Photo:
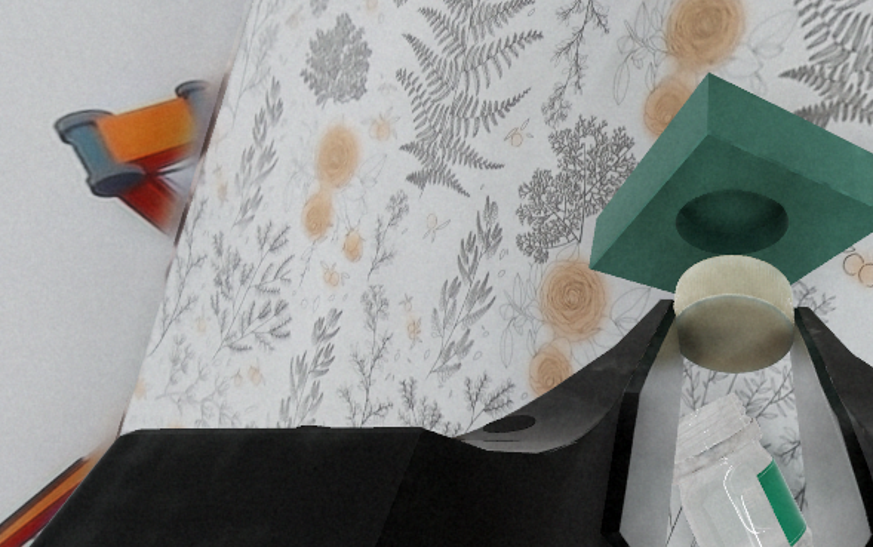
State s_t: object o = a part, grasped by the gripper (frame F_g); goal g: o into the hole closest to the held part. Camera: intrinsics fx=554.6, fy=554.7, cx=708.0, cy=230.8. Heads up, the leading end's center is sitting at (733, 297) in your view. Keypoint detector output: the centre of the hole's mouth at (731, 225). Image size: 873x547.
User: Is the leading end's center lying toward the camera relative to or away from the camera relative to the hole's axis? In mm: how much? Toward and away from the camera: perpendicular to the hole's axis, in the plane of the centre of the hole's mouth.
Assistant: Away, 4.2 mm

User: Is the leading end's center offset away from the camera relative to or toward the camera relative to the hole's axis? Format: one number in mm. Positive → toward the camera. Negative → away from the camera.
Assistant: -4.2

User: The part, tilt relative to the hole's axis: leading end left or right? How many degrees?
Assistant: Right, 1°

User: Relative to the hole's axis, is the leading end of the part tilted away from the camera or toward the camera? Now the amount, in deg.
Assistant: Away, 16°

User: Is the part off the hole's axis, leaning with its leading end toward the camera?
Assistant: No
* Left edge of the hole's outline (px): (675, 225)
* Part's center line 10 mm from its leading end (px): (732, 327)
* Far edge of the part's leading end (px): (733, 334)
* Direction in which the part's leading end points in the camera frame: [0.05, -0.65, 0.76]
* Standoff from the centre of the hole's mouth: 20.1 mm
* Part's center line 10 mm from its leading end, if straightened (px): (733, 333)
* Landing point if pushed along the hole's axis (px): (733, 233)
